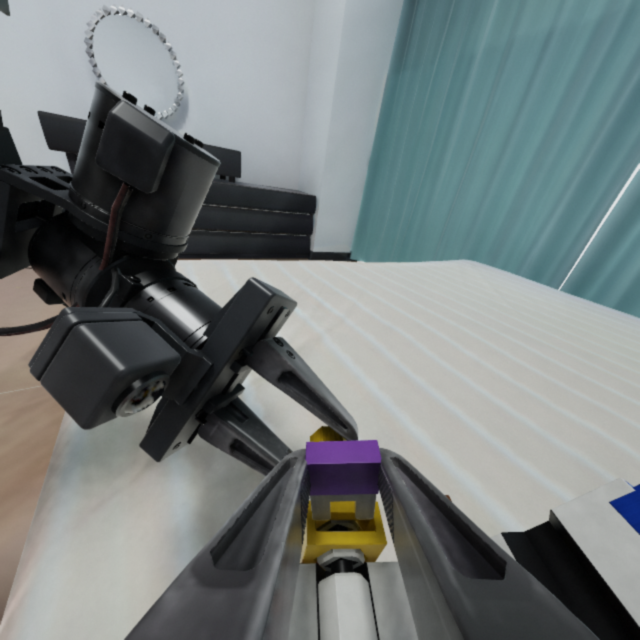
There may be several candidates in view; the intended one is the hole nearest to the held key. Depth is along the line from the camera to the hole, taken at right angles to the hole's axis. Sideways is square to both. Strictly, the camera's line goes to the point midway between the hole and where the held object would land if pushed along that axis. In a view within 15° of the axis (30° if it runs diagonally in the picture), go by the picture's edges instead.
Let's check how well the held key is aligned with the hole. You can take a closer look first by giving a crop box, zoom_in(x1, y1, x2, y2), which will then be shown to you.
zoom_in(260, 420, 410, 570)
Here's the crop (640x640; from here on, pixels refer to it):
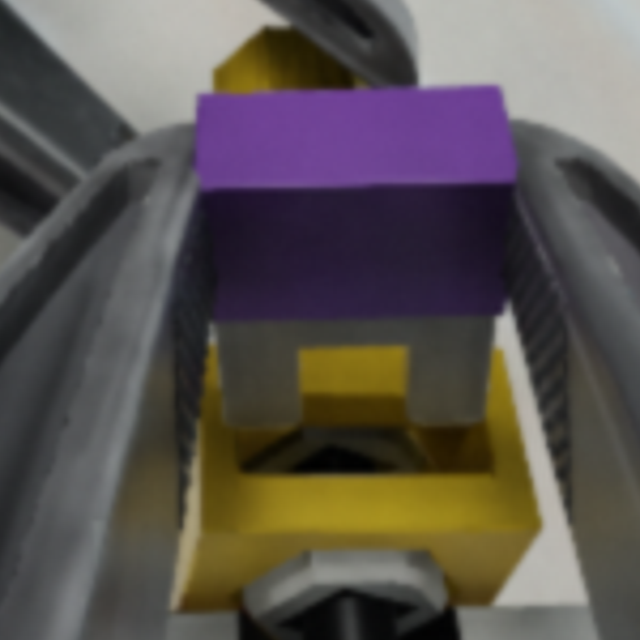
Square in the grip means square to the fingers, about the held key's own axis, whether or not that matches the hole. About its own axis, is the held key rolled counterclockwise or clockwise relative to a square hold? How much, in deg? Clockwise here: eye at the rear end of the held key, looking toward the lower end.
counterclockwise, 2.1 degrees
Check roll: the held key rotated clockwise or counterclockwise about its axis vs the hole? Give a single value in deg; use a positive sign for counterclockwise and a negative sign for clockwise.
-3.5
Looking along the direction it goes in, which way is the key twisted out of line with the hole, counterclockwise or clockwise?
It's twisted 3.5° clockwise out of line.
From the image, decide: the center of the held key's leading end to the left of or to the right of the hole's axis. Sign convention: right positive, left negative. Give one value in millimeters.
-1.6
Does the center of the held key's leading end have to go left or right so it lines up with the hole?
right
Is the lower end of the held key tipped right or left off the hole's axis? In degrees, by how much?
right, 10.3 degrees
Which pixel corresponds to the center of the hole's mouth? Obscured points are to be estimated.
(364, 435)
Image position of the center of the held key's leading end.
(353, 415)
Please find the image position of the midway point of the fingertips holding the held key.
(352, 189)
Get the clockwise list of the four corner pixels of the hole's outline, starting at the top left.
(236, 395), (480, 397), (496, 475), (239, 476)
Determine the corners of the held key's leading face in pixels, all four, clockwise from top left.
(234, 402), (469, 396), (474, 430), (234, 435)
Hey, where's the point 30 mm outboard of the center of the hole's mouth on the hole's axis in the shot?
(439, 263)
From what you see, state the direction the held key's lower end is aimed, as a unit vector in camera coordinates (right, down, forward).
[0.04, 0.88, 0.47]
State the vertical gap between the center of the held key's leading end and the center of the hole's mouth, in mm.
3.2 mm
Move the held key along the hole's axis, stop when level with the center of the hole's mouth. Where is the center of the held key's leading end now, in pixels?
(346, 431)
